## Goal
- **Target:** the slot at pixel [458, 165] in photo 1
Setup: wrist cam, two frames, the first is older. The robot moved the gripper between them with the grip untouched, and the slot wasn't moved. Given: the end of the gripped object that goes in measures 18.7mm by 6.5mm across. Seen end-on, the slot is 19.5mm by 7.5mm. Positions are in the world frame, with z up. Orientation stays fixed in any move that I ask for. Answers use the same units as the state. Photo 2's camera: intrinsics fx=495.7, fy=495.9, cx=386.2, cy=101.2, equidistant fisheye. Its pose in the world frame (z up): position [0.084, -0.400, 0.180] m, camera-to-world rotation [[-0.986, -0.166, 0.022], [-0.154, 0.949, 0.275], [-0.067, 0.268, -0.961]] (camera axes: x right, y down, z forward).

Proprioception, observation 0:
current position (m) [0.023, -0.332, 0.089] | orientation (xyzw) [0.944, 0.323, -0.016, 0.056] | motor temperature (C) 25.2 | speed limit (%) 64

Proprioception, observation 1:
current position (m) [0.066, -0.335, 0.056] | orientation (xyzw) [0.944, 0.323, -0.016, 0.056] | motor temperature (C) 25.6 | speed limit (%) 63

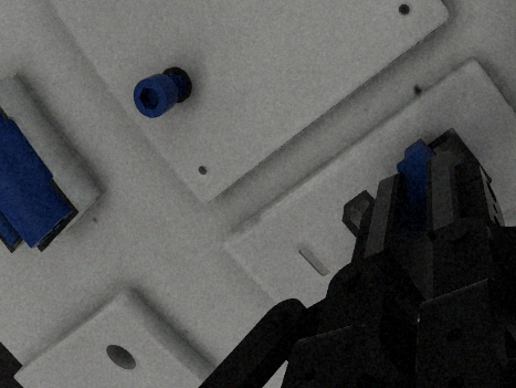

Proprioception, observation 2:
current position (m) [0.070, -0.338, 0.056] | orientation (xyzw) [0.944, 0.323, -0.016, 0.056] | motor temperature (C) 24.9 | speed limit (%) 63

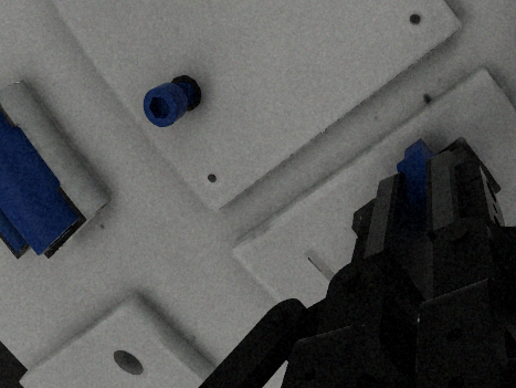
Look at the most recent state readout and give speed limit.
63%
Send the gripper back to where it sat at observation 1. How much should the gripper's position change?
[-0.004, 0.003, 0.000]
